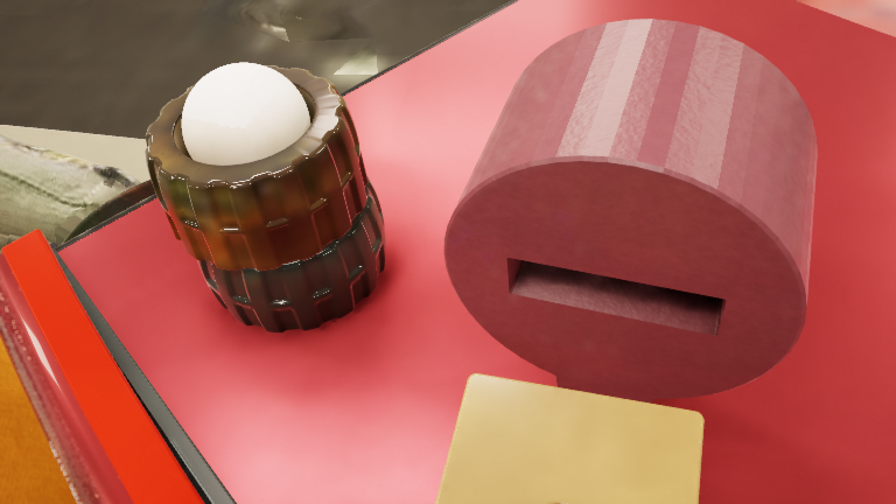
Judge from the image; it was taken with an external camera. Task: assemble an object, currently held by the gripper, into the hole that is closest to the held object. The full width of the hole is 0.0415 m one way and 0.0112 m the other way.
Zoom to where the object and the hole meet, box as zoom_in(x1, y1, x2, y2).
zoom_in(400, 94, 810, 504)
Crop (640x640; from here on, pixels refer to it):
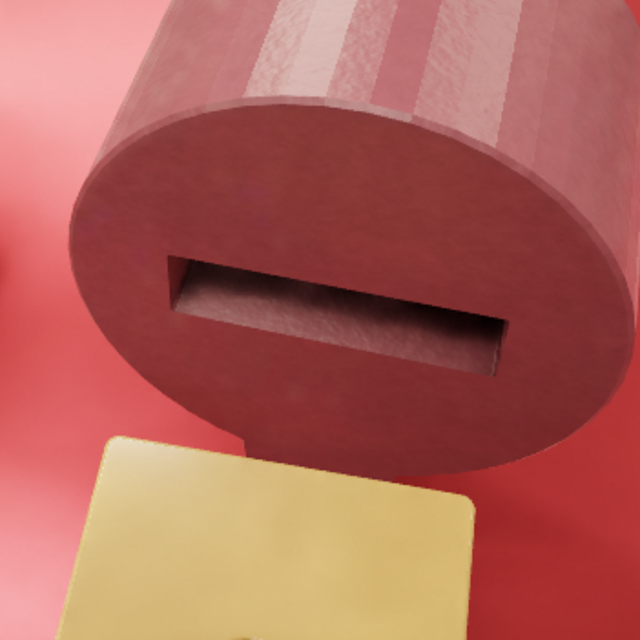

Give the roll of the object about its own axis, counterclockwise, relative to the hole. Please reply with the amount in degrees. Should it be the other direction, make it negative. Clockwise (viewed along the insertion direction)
-1

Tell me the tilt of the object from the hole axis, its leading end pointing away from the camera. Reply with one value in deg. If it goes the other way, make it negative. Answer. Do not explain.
-6

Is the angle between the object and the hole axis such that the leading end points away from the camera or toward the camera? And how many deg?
6° toward

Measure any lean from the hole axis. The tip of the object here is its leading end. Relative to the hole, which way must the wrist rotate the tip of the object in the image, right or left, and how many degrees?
Right, 5 degrees

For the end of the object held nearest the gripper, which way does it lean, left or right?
right

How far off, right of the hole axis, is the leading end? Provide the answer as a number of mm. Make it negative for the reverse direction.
0.2
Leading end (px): [284, 481]
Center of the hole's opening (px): [329, 315]
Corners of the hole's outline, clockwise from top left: [166, 254], [510, 320], [495, 377], [170, 310]
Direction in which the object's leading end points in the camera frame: [0.24, -0.80, 0.55]
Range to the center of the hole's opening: 15.6 cm
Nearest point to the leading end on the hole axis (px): [283, 482]
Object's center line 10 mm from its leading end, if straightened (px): [263, 559]
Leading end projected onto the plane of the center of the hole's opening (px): [330, 314]
